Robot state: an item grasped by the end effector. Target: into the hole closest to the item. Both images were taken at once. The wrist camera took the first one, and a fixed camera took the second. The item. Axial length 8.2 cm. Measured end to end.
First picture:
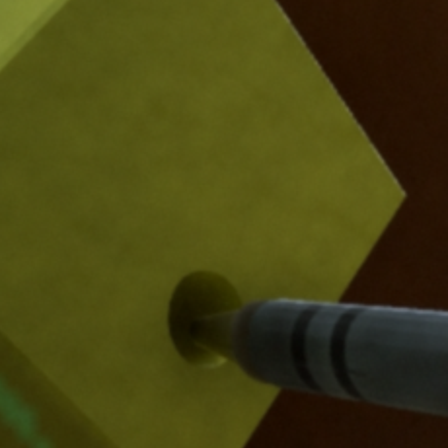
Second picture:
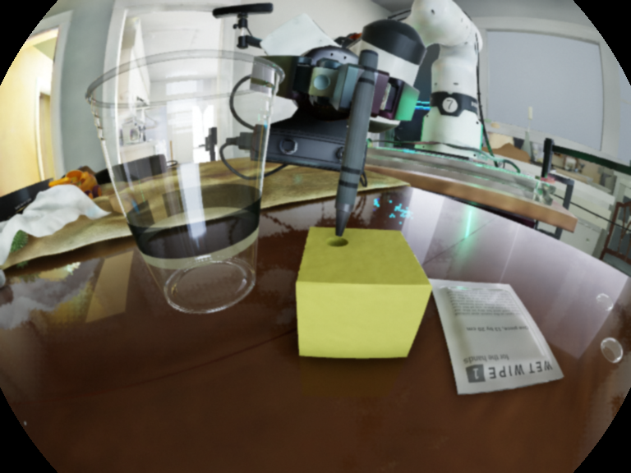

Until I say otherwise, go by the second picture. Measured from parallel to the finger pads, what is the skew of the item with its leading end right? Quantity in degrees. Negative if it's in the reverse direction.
0
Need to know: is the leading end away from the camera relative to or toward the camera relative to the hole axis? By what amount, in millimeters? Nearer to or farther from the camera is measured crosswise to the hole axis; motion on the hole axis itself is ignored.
2.4 mm away
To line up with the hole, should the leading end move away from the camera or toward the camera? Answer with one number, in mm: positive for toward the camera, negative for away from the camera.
+2.4
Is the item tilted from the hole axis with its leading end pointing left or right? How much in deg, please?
8° left
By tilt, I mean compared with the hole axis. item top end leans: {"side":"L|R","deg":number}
{"side":"R","deg":8}
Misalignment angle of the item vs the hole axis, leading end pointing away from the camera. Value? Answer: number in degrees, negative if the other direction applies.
-9
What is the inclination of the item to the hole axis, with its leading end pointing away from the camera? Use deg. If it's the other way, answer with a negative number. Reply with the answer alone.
-9
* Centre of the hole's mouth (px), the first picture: (207, 318)
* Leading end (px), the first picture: (199, 331)
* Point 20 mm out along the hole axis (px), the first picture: (360, 325)
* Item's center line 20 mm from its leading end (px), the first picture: (319, 344)
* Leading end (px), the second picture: (338, 236)
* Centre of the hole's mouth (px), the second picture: (336, 241)
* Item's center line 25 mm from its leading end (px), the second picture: (349, 177)
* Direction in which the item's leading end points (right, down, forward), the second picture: [-0.16, 0.94, 0.29]
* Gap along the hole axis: 1.5 mm
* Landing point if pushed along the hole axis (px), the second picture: (338, 239)
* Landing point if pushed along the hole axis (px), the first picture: (189, 330)
